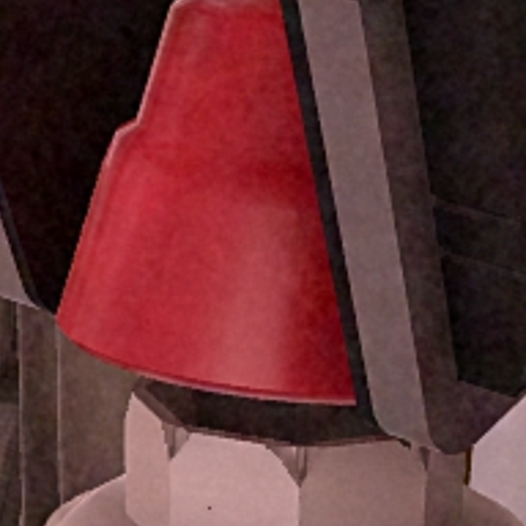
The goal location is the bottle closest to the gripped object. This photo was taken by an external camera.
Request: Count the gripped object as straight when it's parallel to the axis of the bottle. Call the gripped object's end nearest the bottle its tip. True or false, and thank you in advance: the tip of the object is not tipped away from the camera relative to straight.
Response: True
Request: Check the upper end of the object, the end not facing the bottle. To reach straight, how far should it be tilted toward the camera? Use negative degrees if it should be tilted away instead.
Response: 4°
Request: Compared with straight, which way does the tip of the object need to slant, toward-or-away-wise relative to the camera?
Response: Away from the camera
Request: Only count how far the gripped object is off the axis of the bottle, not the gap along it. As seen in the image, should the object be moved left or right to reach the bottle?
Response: Right
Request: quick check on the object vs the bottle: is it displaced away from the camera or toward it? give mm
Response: toward the camera, 3.1 mm
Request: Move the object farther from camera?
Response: Yes
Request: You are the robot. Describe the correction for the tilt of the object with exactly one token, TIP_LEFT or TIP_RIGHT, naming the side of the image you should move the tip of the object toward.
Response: TIP_RIGHT
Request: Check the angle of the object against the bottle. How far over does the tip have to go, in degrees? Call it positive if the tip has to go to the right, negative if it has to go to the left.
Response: +4°
